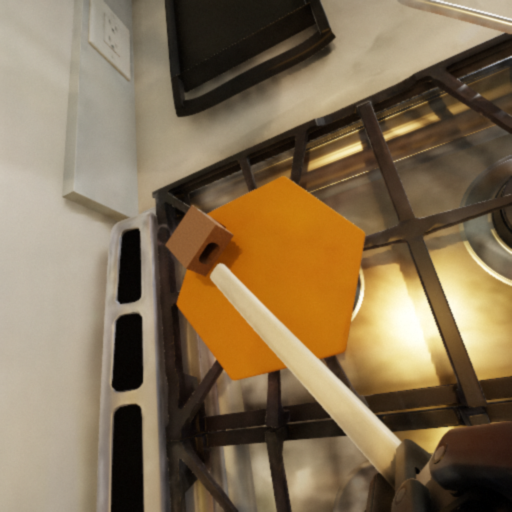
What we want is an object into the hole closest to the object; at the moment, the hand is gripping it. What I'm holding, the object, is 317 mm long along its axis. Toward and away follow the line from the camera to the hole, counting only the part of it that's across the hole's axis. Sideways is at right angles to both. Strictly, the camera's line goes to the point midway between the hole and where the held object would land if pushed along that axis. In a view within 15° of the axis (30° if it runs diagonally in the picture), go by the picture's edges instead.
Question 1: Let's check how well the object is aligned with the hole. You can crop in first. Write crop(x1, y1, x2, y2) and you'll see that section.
crop(160, 230, 260, 330)
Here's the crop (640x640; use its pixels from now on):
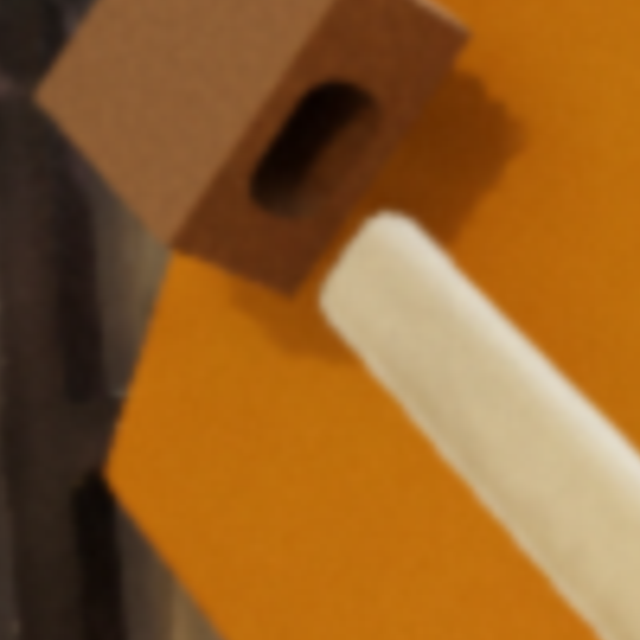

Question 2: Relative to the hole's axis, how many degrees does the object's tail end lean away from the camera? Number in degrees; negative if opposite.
-1

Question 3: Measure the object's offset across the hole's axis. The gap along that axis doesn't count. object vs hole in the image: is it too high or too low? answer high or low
low

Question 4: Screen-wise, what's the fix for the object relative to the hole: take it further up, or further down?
Take it further up on the screen.
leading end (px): (358, 257)
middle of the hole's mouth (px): (316, 150)
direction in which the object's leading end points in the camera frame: [-0.55, -0.46, 0.69]
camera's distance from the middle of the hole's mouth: 25.8 cm
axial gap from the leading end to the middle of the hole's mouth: 20 mm
